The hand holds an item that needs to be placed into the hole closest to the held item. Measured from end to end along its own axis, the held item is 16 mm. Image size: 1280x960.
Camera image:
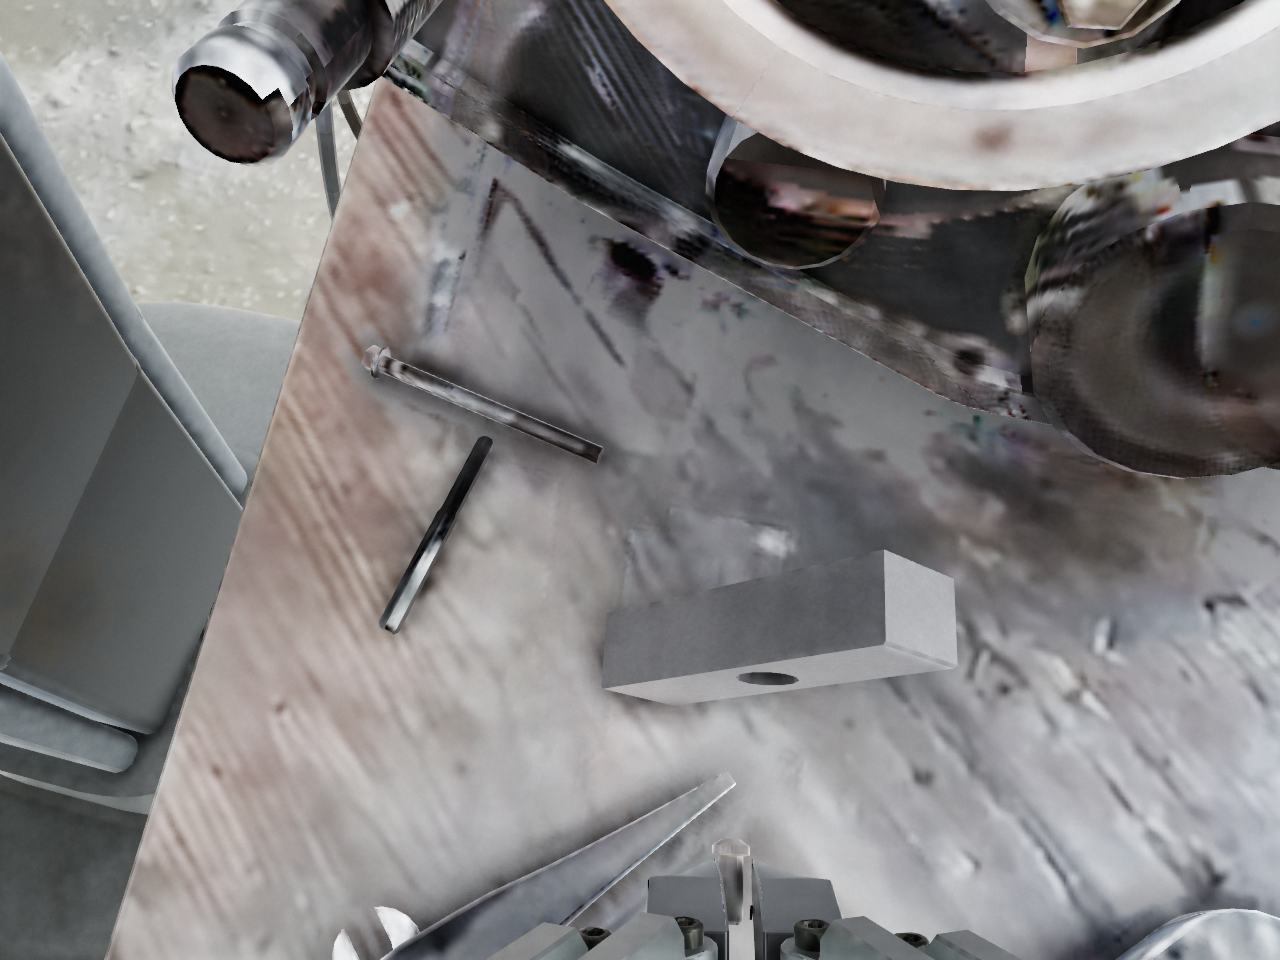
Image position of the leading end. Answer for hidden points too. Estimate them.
(730, 839)
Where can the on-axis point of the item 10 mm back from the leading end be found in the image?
(730, 892)
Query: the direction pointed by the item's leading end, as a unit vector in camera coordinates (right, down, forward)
[0.04, -0.93, 0.36]
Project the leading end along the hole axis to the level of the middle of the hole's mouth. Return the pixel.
(735, 680)
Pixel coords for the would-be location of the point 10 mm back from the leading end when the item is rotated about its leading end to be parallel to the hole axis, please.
(729, 892)
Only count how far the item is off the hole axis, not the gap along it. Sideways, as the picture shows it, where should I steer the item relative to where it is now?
Further right
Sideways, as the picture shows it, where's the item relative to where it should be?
Too far left
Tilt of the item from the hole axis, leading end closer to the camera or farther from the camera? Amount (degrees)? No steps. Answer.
1 degree closer
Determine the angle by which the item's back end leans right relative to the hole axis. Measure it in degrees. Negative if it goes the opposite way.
1
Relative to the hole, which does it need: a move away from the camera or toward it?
toward
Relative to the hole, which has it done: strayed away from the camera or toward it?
away
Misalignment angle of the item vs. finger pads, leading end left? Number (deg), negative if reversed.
-1
